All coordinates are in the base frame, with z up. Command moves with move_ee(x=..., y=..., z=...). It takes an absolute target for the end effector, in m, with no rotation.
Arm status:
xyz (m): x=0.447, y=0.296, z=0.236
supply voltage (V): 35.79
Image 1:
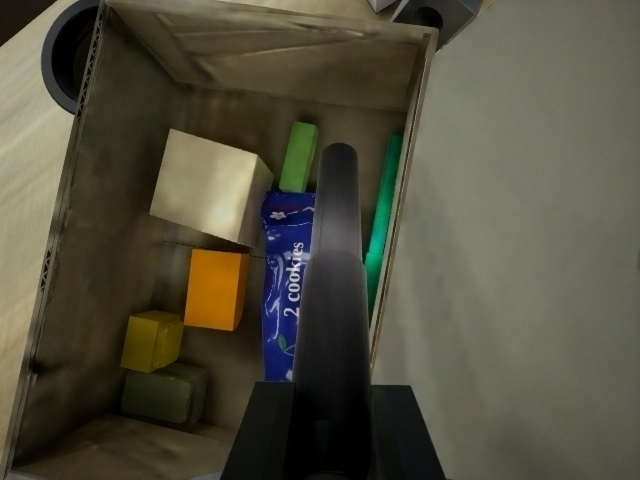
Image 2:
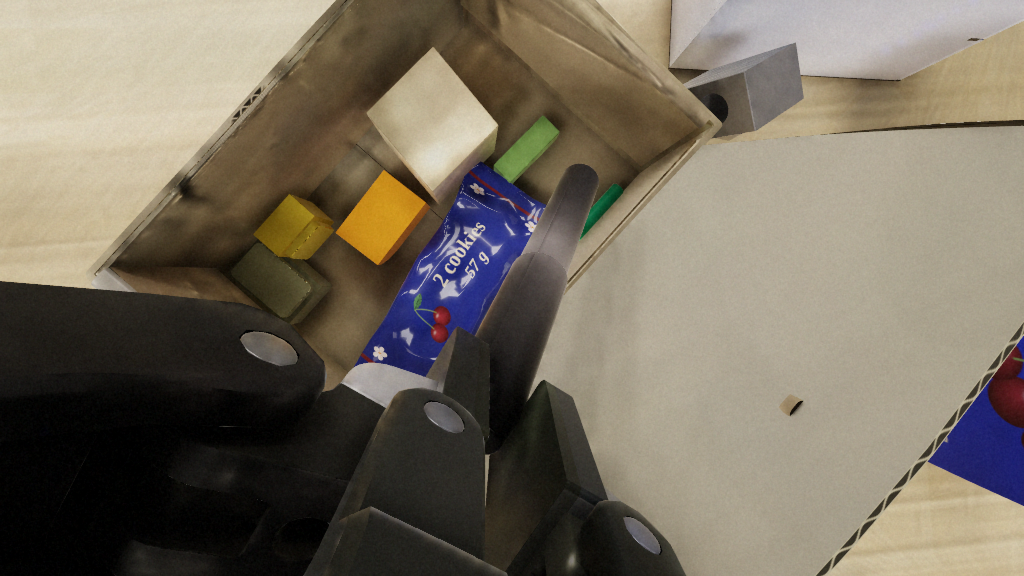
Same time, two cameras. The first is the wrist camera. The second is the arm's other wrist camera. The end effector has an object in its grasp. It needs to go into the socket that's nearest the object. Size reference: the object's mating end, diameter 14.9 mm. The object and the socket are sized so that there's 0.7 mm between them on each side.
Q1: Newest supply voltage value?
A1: 35.79 V
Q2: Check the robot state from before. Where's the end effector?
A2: x=0.447, y=0.296, z=0.236
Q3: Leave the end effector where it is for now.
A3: move_ee(x=0.447, y=0.296, z=0.236)
